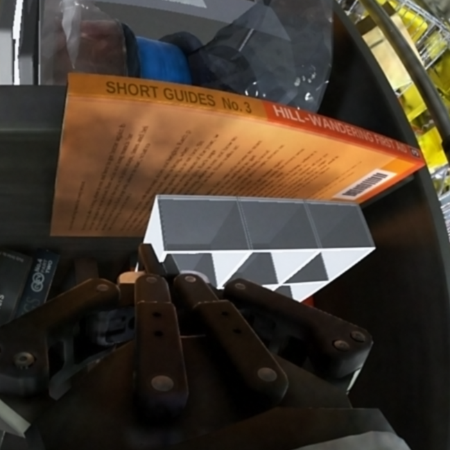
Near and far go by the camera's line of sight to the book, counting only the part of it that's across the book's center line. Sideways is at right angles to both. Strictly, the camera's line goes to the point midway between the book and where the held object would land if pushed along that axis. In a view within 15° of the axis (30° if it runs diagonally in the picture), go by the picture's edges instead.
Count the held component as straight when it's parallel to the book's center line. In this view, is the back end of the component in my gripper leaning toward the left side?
No

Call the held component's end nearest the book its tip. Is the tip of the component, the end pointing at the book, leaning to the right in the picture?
No

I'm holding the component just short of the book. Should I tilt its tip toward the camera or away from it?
Toward the camera.

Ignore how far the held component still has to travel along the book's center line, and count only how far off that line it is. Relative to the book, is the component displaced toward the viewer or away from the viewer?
Away from the viewer

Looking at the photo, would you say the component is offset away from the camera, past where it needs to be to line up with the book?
Yes

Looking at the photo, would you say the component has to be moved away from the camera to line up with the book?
No

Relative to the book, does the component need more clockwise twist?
Yes.

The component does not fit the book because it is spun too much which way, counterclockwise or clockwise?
counterclockwise

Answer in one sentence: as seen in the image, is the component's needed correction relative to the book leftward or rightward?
Its needed correction is rightward.

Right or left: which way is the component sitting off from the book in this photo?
left
